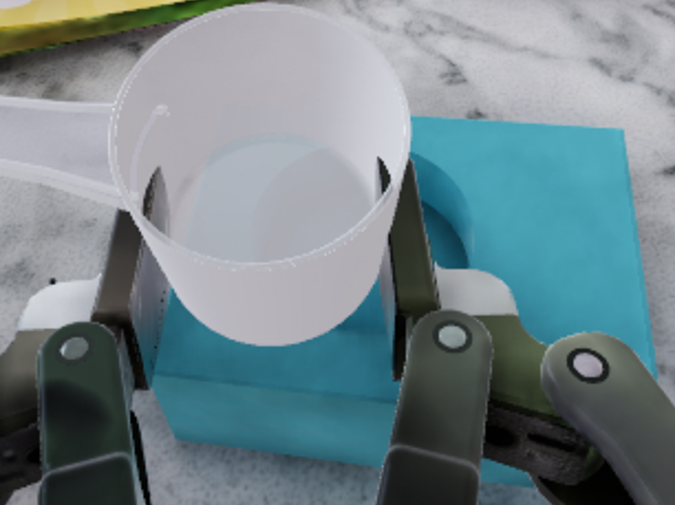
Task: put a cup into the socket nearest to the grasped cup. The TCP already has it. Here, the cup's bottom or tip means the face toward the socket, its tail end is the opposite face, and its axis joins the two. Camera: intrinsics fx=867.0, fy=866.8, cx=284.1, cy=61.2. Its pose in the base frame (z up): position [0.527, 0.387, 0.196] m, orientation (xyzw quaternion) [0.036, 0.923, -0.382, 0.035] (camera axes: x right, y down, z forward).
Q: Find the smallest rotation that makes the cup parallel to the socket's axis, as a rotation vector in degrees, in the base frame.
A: [13, 2, 0]
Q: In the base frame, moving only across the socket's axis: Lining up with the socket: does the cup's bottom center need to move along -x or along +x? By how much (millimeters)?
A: -x, 18.1 mm
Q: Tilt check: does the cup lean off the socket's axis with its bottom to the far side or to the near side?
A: Far side
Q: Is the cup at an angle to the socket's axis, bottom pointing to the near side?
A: No
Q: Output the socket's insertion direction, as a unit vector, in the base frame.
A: [0.00, 0.00, -1.00]
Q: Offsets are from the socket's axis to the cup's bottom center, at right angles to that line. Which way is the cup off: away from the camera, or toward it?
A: toward
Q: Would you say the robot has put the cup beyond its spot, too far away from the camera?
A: No
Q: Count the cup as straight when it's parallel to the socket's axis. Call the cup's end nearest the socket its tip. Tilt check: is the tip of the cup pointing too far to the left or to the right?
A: left
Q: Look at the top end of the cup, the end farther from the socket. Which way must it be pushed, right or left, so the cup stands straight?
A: Left
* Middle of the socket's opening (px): (361, 228)
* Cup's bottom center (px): (273, 234)
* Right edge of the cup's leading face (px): (384, 224)
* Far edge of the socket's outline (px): (347, 142)
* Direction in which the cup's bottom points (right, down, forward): [0.04, 0.53, 0.85]
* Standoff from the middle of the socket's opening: 16.0 mm
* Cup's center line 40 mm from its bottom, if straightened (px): (249, 100)
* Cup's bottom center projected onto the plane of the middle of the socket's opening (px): (281, 277)
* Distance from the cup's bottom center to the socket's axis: 20.9 mm
